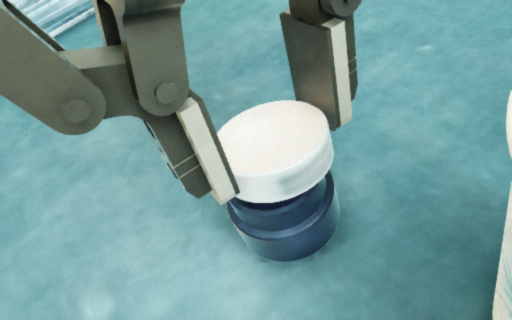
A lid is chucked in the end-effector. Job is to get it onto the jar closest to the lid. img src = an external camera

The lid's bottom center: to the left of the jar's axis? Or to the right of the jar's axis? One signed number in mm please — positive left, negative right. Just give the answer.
-3.1
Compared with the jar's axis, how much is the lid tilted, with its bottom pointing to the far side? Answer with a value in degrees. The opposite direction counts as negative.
-9.2
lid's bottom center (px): (276, 160)
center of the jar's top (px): (270, 171)
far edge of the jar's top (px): (258, 138)
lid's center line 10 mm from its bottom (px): (268, 138)
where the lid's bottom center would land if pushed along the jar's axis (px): (278, 167)
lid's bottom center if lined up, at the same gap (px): (268, 165)
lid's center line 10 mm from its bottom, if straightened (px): (268, 141)
